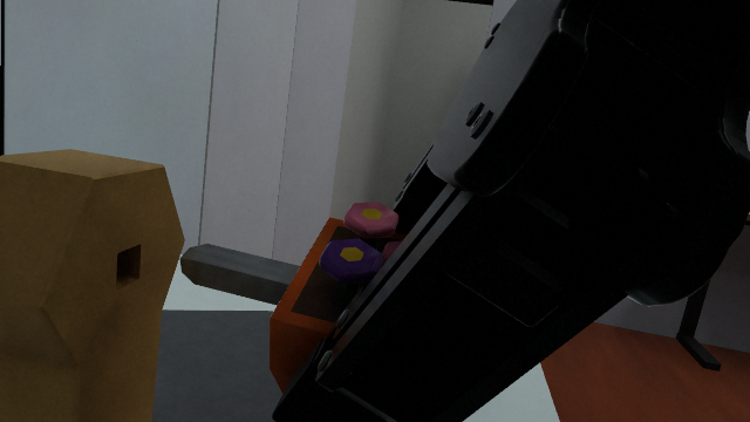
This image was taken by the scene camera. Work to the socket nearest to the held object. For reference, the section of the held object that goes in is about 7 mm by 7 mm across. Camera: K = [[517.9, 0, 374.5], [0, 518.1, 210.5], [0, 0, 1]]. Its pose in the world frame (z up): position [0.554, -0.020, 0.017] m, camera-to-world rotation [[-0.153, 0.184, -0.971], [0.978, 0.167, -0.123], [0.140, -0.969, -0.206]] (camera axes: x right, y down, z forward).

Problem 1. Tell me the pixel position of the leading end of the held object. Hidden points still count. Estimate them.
(184, 259)

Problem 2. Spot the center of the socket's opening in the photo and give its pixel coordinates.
(128, 266)

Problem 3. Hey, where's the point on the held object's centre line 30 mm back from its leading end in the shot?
(310, 291)

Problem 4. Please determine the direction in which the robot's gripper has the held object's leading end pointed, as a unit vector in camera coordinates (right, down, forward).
[-0.97, -0.22, 0.14]

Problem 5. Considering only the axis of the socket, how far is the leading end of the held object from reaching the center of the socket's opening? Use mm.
10.2 mm

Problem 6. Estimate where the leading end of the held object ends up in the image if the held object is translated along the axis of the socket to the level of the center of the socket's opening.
(143, 251)

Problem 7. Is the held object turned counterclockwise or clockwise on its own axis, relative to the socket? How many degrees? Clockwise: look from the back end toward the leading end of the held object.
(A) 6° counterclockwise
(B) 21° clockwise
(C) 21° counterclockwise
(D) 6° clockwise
C

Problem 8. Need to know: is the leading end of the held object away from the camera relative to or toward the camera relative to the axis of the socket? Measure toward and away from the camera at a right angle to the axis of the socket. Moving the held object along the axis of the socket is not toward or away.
Away

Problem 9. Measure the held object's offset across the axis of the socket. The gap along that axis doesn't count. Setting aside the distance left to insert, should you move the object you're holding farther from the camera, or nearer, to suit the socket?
Nearer

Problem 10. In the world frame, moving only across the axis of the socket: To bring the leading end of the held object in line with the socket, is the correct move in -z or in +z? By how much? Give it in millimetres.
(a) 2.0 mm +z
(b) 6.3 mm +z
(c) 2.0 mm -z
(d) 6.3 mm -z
c

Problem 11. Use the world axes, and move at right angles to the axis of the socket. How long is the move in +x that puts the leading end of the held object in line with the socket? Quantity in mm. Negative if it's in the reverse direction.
+5.2

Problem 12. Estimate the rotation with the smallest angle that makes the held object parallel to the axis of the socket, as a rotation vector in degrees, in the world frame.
[3, 0, 1]

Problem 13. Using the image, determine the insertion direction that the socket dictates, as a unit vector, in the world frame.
[0.00, -1.00, 0.00]

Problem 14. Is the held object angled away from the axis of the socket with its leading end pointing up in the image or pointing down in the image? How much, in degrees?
Up, 3°
